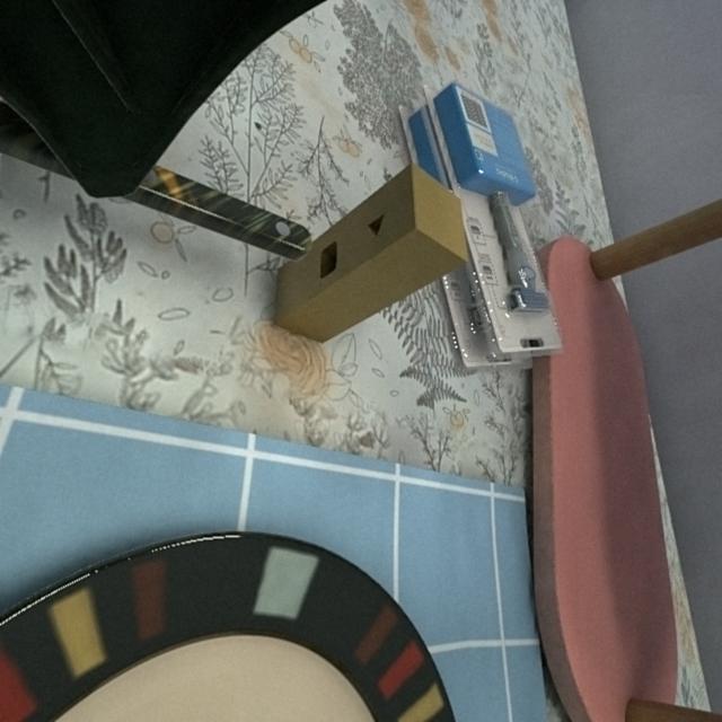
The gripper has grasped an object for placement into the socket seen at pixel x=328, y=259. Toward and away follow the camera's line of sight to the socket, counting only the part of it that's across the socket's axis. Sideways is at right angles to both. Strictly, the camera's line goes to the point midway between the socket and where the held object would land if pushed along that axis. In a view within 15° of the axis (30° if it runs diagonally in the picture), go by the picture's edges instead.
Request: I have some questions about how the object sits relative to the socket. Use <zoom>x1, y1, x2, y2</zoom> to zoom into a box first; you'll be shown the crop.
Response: <zoom>190, 160, 400, 370</zoom>
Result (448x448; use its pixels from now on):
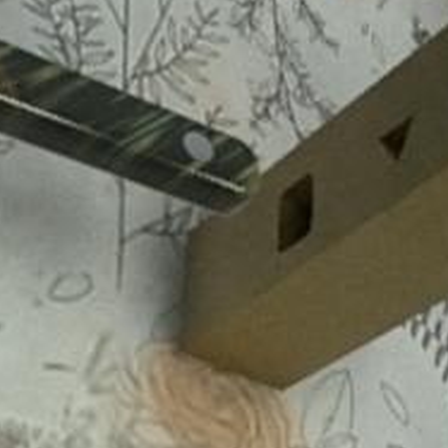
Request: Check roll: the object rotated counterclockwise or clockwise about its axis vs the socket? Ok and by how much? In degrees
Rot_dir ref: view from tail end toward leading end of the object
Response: Clockwise, 1°
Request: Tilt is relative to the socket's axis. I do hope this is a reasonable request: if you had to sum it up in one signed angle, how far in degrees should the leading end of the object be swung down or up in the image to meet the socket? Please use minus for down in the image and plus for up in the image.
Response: -6°
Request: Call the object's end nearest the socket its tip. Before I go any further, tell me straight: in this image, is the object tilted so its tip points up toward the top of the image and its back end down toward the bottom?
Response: Yes
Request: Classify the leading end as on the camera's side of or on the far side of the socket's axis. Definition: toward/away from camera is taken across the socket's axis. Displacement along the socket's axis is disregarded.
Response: Camera's side
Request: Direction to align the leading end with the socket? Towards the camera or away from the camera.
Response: Away
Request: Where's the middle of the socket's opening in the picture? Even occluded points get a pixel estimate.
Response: (295, 212)
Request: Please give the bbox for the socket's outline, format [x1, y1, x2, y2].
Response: [277, 168, 313, 257]
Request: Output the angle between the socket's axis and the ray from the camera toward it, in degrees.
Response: 61°
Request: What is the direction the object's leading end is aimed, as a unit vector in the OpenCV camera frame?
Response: [0.78, 0.19, 0.60]
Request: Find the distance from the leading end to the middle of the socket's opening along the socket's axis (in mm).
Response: 16.8 mm
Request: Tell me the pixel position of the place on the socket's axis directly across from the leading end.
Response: (224, 175)
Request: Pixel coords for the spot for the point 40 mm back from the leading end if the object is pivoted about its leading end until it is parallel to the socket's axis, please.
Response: (39, 74)
